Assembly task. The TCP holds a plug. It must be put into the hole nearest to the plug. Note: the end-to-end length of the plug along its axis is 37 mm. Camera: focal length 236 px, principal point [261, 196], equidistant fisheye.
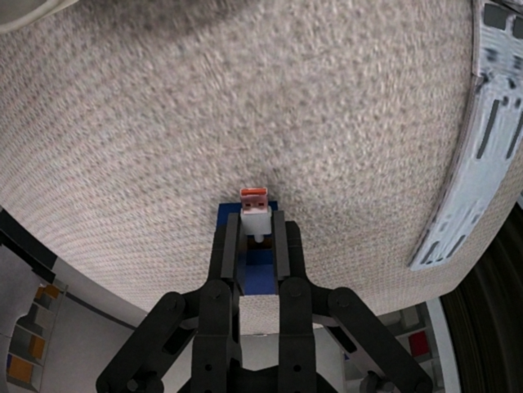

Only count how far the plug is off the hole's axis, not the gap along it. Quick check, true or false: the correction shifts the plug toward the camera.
False
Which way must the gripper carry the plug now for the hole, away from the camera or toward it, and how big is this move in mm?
Away from the camera, 1.2 mm.
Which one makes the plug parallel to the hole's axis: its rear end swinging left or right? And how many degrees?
1° right
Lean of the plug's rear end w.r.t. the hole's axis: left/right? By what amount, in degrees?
1° left
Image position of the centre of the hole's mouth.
[258, 243]
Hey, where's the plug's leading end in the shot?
[259, 239]
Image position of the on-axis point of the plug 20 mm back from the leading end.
[256, 216]
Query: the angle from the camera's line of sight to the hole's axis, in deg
33
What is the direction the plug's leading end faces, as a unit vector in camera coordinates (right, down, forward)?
[0.06, 0.70, 0.71]
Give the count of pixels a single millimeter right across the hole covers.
1.7
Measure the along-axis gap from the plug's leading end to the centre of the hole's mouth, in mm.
6.6
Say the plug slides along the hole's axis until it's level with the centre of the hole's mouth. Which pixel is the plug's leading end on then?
[259, 245]
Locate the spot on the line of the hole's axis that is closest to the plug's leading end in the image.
[258, 237]
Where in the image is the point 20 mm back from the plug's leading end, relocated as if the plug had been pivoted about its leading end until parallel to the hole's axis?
[257, 216]
